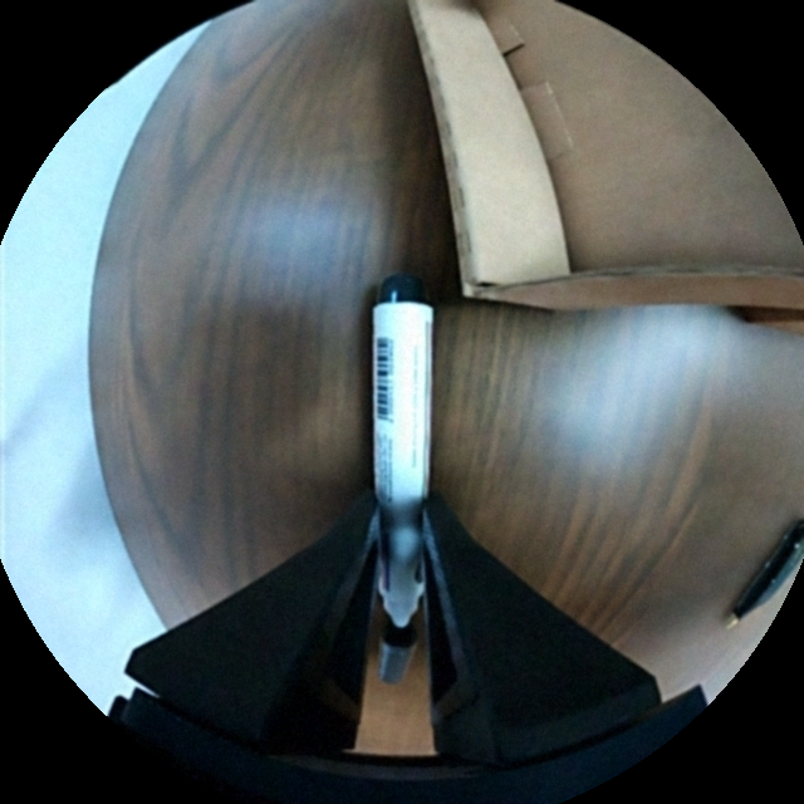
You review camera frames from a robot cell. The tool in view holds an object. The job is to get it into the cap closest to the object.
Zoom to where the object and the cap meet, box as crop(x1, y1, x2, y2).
crop(360, 550, 490, 680)
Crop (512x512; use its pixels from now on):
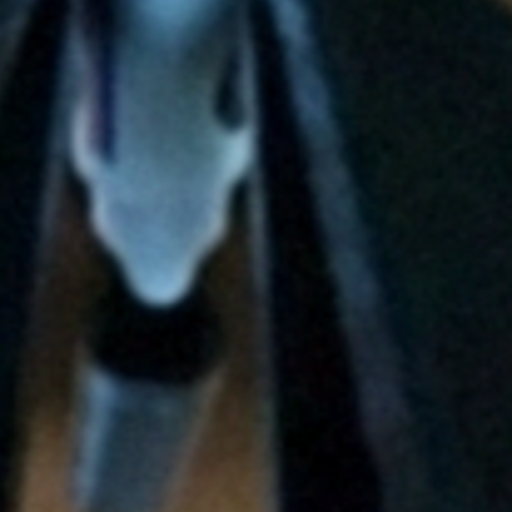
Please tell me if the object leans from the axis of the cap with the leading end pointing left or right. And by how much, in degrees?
right, 6°
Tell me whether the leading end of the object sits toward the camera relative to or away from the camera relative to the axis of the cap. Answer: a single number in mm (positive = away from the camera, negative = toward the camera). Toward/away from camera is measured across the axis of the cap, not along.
1.6
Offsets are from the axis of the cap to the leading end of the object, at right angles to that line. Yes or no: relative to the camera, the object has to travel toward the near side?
Yes
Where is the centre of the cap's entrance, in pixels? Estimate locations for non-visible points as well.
(154, 335)
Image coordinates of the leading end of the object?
(159, 317)
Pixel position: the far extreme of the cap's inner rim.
(164, 290)
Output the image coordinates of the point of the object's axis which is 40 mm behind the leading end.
(161, 52)
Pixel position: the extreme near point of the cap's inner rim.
(144, 383)
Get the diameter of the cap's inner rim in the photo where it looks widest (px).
128 px
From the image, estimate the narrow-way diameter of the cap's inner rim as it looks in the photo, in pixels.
94 px
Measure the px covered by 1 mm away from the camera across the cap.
7.0
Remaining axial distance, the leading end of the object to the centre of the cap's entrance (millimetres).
1.5 mm
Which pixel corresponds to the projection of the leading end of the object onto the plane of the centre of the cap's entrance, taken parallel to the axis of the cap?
(157, 325)
